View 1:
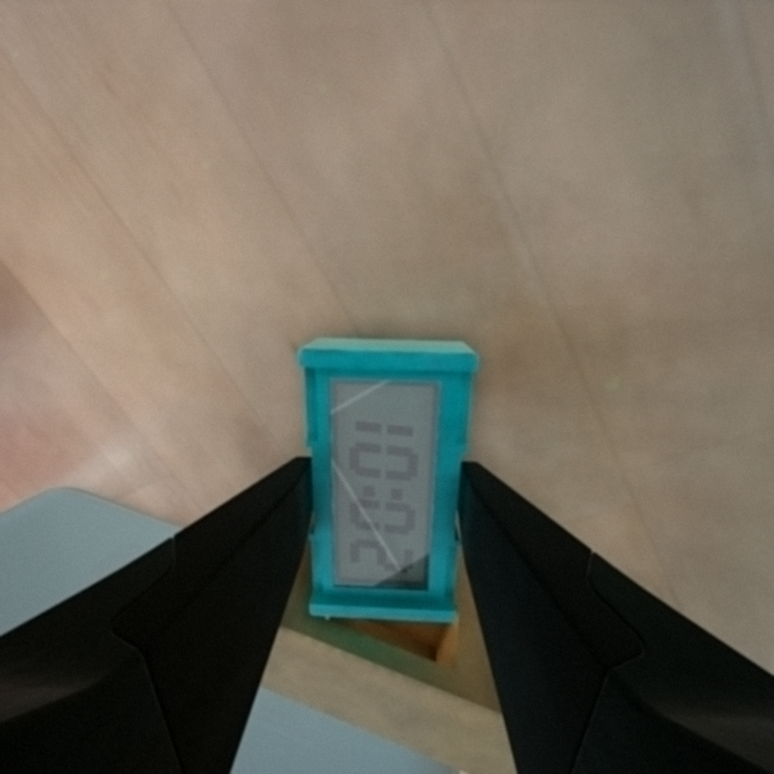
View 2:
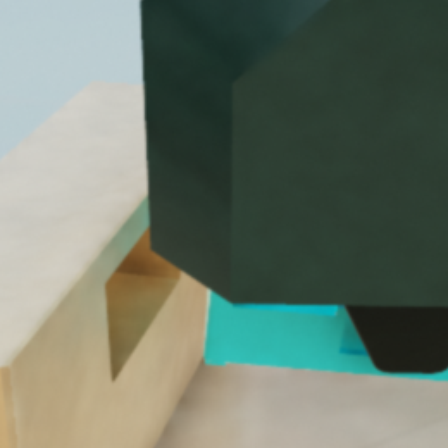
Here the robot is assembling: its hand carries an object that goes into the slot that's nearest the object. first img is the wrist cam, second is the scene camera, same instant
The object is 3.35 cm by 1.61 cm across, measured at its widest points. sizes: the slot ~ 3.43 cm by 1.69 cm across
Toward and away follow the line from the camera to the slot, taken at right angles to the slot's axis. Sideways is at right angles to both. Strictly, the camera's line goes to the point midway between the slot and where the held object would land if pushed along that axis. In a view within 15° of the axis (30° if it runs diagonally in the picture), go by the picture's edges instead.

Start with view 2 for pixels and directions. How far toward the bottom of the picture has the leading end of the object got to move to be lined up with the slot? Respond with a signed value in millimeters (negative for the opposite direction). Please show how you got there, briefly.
Leading end at (211, 257), slot at (146, 280)
Gap along the axis ≈ 9.2 mm
Pushed straight in, it lands at (156, 251)
Its miss has a component of 30.0 px toward the top of the picture
Scale that way ≈ 6.29 px/mm
Offset = 30.0 / 6.29 = 4.8 mm
Answer: +4.8
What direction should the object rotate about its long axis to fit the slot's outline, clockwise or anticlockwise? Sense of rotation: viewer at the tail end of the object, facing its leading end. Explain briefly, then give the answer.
Across its leading end, its midline runs from (206, 296) to (215, 215)
Matched to the slot, that would run from (206, 300) to (216, 211)
So it's rolled about 9° anticlockwise
Answer: clockwise
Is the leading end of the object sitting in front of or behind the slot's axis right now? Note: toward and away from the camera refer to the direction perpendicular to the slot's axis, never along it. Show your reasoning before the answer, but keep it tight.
View 2: leading end at (211, 257), slot at (146, 280)
View 1: leading end at (383, 591), slot at (395, 612)
Let g be the gap along the axis, d the offset away from view 2's camera, and s the offset downward in view 2
s ≈ -4.8 mm
In view 2 it looks 9.7 mm out along the axis: 0.95 g + 0.3 d = 9.7
In view 1 it looks -4.7 mm across the axis (right is positive): -0.95 d + 0.32 s = -4.7
Solving: g = 9.2 mm, d = 3.3 mm
Answer: behind
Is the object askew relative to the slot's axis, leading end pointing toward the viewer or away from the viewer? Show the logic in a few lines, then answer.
If it were straight, the object would be seen about 75° from end-on
It's seen about 91° from end-on
Its tail end leans 91 - 75 = 16° away from the viewer, so its leading end points toward the viewer
Answer: toward
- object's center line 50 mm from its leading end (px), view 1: (387, 401)
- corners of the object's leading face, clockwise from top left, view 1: (323, 564), (446, 570), (455, 623), (309, 616)
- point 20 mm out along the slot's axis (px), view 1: (416, 561)
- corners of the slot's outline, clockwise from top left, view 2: (177, 188), (180, 278), (111, 384), (104, 283)
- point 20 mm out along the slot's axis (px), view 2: (269, 293)
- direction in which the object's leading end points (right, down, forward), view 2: [-0.99, -0.10, -0.07]
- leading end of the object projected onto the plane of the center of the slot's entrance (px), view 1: (375, 614)
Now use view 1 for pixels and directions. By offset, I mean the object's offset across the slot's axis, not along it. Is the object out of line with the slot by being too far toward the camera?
Yes
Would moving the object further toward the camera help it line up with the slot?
No
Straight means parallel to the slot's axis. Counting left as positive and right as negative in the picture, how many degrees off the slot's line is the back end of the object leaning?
15°
